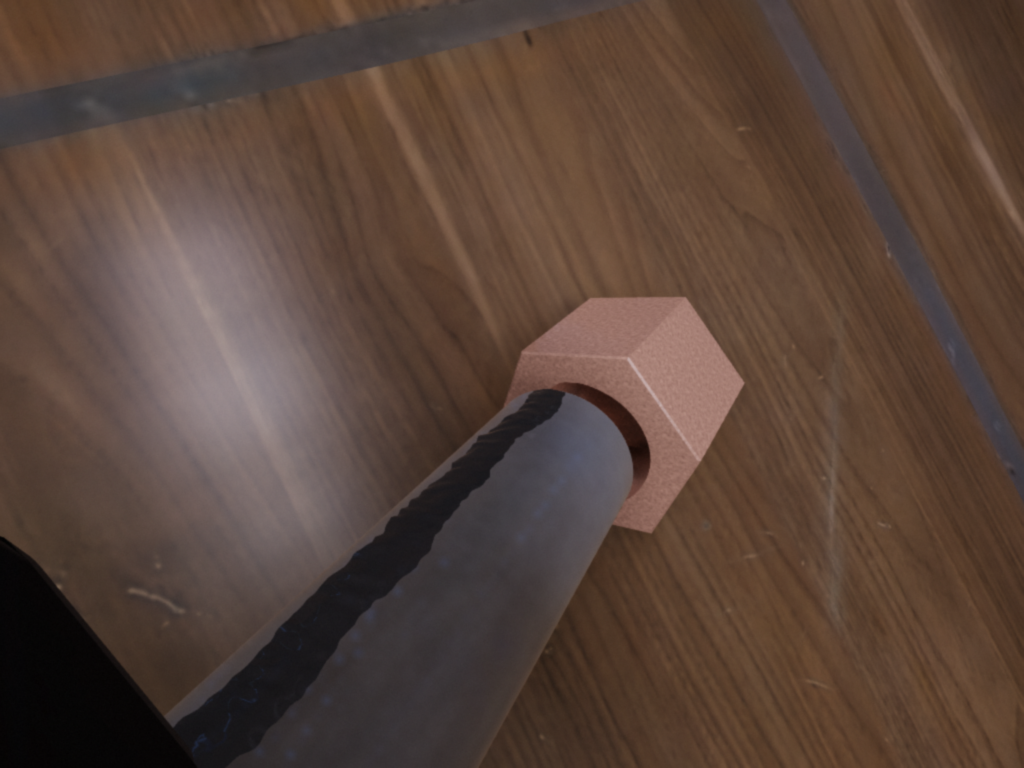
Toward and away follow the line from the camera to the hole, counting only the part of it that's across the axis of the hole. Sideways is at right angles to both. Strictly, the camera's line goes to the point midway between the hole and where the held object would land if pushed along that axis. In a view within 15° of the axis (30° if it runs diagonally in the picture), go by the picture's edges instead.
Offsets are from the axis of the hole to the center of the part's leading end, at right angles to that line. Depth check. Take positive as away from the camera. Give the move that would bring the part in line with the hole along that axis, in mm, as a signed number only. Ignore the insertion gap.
+15.1

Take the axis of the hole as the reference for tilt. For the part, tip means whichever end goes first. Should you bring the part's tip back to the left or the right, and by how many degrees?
The right, 2°

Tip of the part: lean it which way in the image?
Right

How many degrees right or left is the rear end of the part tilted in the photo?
2° right.

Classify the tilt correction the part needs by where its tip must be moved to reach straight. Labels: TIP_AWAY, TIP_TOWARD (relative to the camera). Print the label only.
TIP_TOWARD

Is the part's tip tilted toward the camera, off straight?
No.
